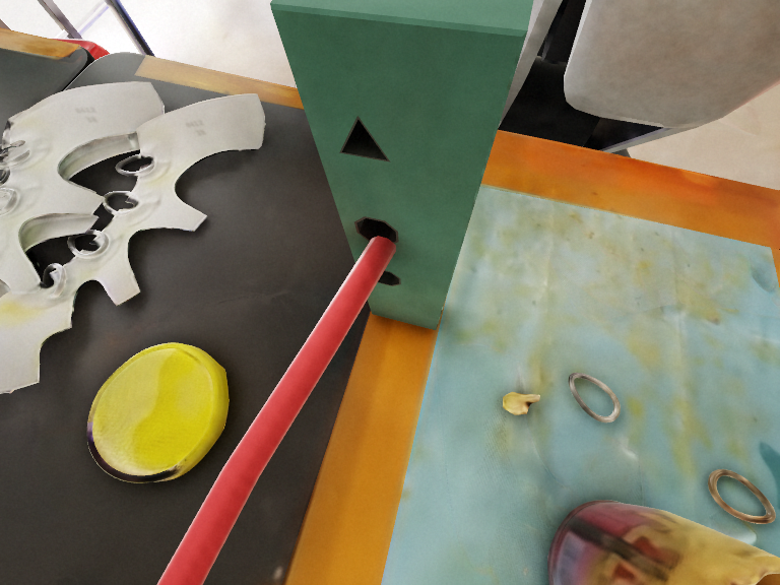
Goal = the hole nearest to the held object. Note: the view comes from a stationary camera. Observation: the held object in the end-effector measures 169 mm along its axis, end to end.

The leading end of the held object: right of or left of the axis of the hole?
right

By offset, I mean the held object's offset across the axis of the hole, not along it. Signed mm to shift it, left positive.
3.6 mm

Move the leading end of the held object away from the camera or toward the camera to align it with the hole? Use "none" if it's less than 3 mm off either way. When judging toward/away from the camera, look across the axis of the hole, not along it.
toward

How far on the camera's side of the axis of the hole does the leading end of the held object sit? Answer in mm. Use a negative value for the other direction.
-3.7

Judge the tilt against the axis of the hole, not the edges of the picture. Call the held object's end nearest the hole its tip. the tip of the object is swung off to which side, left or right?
right

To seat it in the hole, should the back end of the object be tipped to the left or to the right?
right

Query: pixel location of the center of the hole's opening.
(376, 232)

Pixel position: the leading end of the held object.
(384, 243)

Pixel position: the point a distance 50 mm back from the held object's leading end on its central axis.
(310, 383)

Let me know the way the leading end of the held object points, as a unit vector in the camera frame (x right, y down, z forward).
[0.41, -0.84, 0.35]

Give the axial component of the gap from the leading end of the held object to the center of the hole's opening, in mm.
1.1 mm

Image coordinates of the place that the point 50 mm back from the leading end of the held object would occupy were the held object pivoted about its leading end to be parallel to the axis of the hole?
(334, 393)

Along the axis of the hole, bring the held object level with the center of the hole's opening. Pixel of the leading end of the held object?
(385, 241)

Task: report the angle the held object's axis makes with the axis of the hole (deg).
9 degrees
